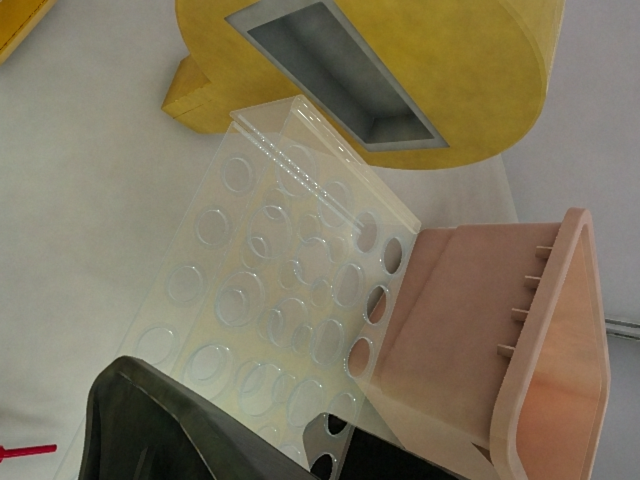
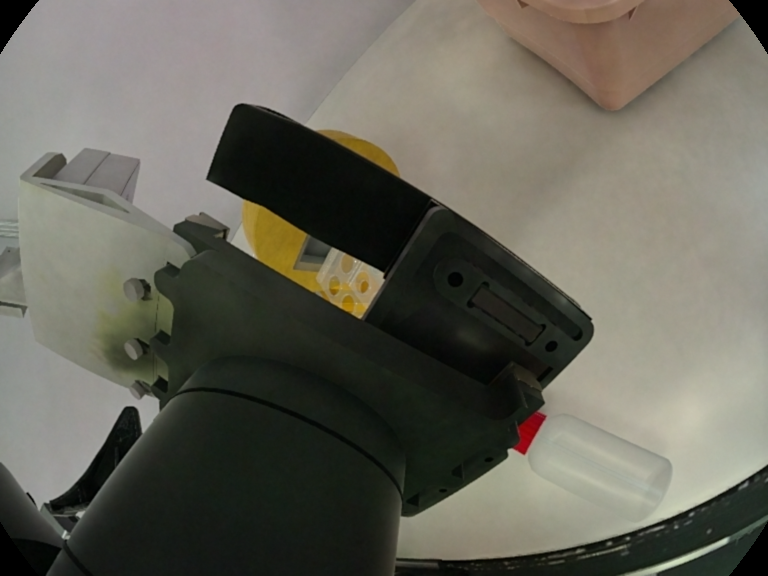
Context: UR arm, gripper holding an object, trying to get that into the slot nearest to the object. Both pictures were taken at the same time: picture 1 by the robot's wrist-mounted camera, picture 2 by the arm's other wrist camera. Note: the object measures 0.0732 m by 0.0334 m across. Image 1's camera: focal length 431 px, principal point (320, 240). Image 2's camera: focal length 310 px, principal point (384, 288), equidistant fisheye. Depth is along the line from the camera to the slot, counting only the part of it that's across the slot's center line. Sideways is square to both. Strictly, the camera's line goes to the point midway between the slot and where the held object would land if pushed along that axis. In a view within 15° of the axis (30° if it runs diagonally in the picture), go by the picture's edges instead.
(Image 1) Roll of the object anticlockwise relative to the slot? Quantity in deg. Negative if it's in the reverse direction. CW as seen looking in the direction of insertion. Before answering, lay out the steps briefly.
Across its leading end, its midline runs from (263, 102) to (386, 221)
Matched to the slot, that would run from (264, 101) to (384, 221)
So it's rolled about 1° anticlockwise
Answer: 1
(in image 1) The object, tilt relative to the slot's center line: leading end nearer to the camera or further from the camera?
further
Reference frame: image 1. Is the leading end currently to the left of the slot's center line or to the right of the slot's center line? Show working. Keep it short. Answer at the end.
Leading end at (334, 171), slot at (349, 89)
Gap along the axis ≈ 31.6 mm
Pushed straight in, it lands at (359, 93)
Its miss has a component of 10.9 px to the right
Scale that way ≈ 2.75 px/mm
Offset = 10.9 / 2.75 = 4.0 mm
Answer: right
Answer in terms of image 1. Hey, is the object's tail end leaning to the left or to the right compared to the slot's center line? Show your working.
Leading end at (334, 171)
50 mm back along its center line: (280, 305)
If it were straight, that would be at (290, 309)
The difference has a component of 10.6 px to the left
At about 3.12 px/mm, that's 10.6 / 3.12 = 3.4 mm
Its tail end leans asin(3.4 / 50) = 4° that way, so its leading end points to the right
Answer: left
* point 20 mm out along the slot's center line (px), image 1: (333, 138)
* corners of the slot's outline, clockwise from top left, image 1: (245, 30), (321, 0), (435, 138), (366, 144)
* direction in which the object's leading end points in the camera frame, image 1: [0.35, -0.89, 0.28]
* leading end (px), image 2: (357, 238)
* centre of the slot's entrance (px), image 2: (336, 222)
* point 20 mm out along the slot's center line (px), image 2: (350, 234)
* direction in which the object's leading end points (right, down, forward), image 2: [-0.54, -0.65, 0.53]
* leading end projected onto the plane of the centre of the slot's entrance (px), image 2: (335, 218)
